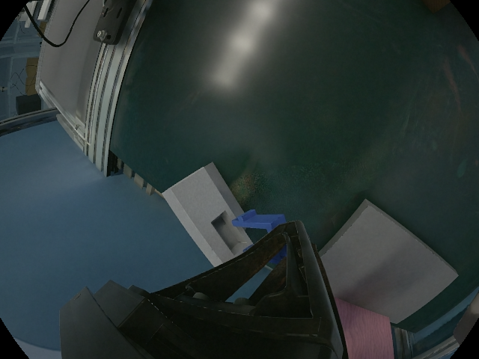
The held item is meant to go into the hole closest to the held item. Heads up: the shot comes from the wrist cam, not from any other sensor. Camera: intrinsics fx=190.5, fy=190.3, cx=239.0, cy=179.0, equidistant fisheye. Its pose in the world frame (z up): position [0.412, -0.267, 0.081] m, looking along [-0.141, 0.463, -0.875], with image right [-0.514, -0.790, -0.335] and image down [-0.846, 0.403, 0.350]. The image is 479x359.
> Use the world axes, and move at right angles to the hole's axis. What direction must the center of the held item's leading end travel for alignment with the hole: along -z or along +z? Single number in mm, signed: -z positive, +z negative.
-6.8
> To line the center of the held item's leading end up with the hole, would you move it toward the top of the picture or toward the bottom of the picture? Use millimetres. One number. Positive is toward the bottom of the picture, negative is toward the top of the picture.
-1.1
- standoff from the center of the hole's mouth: 1.5 mm
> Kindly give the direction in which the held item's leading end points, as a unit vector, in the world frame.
[0.05, 0.88, -0.46]
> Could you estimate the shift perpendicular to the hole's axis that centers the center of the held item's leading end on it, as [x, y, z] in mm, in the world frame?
[7.9, 3.2, 6.8]
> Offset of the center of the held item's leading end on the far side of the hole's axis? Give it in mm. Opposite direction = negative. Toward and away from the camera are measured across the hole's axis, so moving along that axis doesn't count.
10.9
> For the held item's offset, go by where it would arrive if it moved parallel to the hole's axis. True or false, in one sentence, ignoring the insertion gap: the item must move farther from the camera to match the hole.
False, it must not move farther from the camera.
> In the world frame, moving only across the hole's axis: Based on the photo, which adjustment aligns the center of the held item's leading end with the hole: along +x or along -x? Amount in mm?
+x, 7.9 mm
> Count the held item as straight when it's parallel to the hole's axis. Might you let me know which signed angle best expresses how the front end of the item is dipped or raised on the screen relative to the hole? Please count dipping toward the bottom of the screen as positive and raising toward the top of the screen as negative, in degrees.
-4°
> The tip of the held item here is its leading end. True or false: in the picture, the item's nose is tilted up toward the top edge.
True
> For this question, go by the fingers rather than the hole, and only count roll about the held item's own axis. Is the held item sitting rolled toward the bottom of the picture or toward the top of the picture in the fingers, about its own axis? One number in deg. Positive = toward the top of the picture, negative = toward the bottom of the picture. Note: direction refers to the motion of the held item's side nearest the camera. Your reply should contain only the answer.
13
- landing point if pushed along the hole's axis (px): (241, 235)
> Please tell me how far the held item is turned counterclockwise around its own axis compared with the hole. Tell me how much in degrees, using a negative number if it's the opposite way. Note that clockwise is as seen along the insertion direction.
-13
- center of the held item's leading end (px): (242, 235)
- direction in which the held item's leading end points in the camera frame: [-0.57, 0.15, 0.81]
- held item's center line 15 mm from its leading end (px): (254, 236)
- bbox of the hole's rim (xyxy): [210, 210, 246, 255]
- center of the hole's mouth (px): (229, 233)
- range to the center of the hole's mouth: 14.6 cm
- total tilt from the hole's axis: 4°
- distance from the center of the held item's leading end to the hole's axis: 11.0 mm
